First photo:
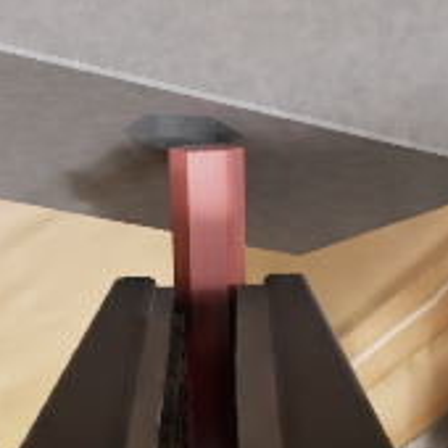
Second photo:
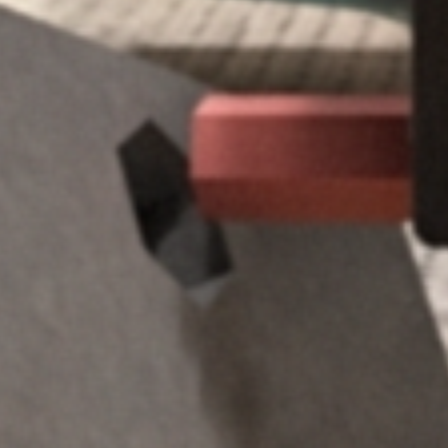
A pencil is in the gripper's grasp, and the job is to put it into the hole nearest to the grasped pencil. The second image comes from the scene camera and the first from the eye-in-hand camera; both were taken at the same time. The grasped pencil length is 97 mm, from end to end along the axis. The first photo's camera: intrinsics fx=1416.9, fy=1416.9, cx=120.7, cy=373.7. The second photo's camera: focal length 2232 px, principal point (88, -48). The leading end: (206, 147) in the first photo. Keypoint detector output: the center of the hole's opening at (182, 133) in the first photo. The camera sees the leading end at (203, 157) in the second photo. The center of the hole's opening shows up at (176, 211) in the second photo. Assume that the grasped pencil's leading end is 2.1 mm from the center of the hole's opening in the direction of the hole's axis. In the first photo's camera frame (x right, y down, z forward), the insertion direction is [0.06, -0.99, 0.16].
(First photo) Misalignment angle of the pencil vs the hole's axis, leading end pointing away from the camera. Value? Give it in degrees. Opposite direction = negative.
-25

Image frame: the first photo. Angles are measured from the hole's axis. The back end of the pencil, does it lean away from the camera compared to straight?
Yes

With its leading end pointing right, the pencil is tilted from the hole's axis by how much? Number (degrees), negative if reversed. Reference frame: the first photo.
-5

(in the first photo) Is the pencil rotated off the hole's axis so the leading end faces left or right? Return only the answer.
left

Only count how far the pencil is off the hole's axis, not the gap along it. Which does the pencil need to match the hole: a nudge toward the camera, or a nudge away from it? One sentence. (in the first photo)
It needs a nudge away from the camera.

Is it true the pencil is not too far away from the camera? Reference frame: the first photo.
Yes

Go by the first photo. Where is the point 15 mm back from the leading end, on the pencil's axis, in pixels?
(209, 290)

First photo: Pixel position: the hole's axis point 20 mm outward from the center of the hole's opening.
(171, 321)

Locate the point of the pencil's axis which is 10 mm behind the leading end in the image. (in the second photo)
(371, 159)

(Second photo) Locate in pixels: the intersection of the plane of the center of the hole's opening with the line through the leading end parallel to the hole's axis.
(174, 170)

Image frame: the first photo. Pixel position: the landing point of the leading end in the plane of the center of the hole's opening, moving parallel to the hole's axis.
(207, 128)

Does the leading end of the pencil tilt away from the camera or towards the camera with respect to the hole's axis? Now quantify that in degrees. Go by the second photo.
9° towards
